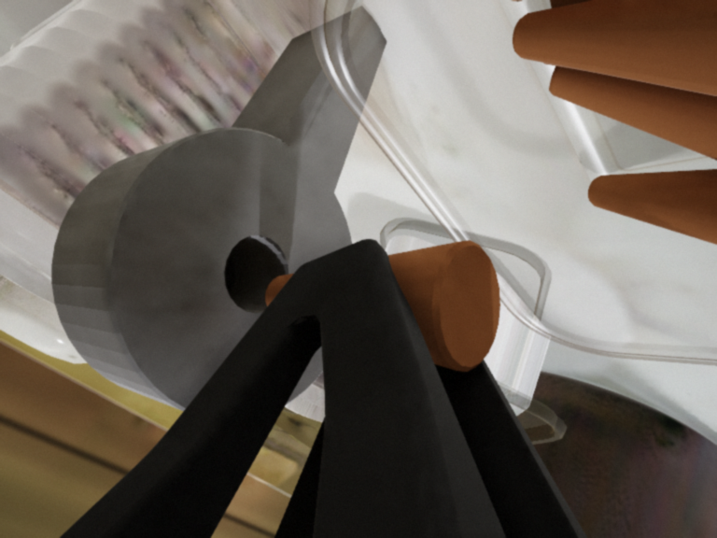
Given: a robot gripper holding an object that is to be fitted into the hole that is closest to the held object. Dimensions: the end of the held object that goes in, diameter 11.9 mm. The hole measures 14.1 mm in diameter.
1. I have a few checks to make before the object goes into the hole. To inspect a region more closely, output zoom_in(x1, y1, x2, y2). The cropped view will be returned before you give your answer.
zoom_in(90, 90, 470, 470)
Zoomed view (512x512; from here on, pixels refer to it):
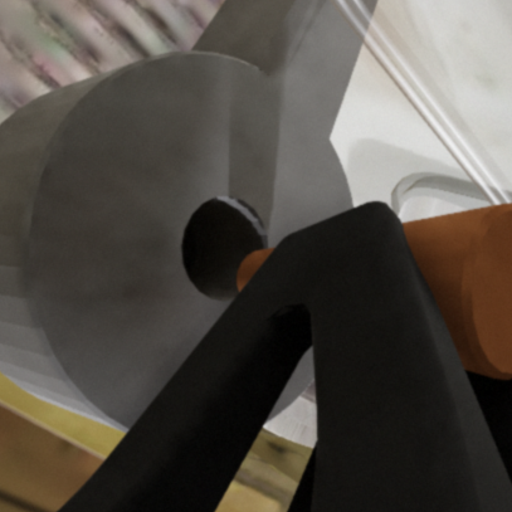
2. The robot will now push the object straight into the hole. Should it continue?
Not yet. Move the object 3.9 mm up in the image and 3.3 mm closer to the camera. Then push it straight in.
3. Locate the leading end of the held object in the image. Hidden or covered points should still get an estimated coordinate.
[254, 278]
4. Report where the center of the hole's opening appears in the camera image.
[227, 248]
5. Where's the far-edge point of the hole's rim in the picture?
[268, 251]
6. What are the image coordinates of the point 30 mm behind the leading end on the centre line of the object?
[432, 287]
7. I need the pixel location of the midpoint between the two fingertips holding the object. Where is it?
[387, 260]
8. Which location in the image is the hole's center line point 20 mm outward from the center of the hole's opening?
[331, 250]
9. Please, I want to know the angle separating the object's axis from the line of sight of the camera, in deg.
39°
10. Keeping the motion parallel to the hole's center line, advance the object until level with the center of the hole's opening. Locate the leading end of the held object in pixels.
[245, 277]
